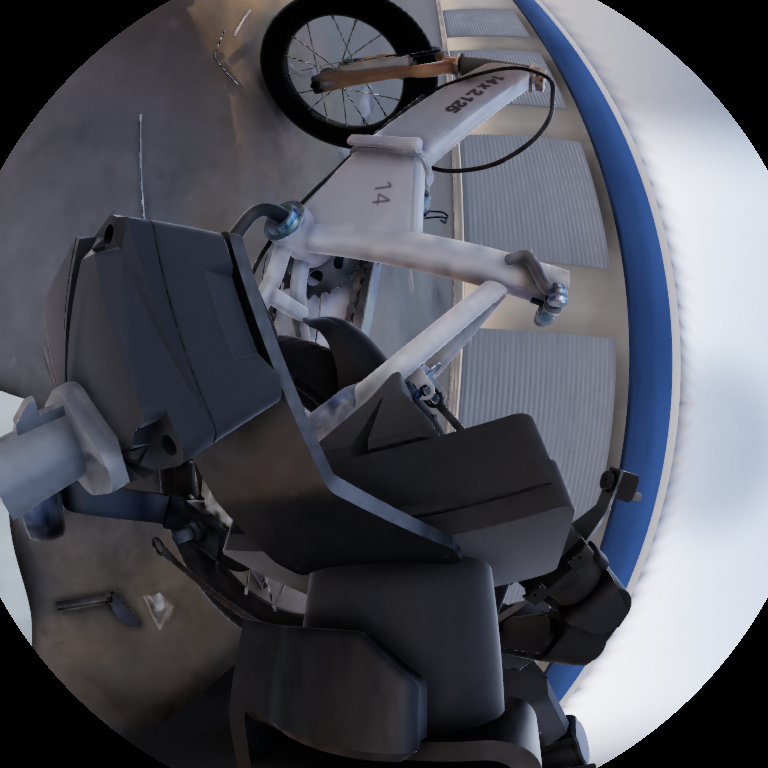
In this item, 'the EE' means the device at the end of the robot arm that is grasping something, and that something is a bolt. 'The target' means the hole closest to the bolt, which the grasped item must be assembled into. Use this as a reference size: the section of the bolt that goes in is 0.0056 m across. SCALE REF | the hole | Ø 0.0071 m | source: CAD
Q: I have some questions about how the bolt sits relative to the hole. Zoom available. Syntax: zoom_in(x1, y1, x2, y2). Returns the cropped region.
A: zoom_in(350, 350, 450, 450)
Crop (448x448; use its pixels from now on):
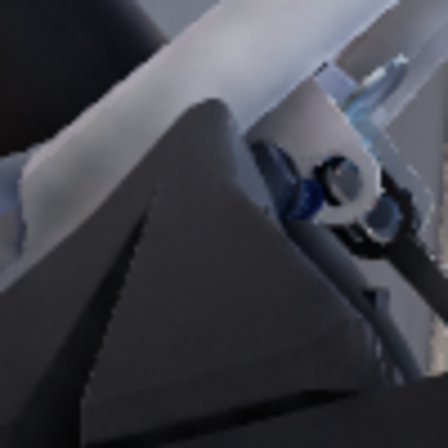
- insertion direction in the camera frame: [0.28, 0.08, 0.96]
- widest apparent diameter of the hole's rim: 52 px
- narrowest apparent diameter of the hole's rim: 51 px
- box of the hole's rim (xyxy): [310, 155, 361, 206]
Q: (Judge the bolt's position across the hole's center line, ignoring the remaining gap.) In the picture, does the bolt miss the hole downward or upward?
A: It misses downward in the picture.
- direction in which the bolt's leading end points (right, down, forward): [0.45, 0.12, 0.89]
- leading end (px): [304, 198]
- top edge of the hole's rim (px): [335, 155]
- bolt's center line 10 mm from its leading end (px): [277, 192]
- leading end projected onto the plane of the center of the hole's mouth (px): [307, 199]
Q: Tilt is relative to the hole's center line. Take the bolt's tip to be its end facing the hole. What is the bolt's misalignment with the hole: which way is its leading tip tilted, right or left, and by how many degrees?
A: Right, 10.4 degrees
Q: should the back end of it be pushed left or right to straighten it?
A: right
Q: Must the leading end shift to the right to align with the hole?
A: yes
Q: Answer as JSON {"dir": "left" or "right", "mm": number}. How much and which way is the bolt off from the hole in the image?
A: {"dir": "left", "mm": 3.9}
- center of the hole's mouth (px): [335, 181]
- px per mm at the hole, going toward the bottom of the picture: 7.2
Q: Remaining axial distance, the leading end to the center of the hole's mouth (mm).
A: Can't tell exactly from nearly end-on: roughly 0 to 15 mm. A look from the side would help.
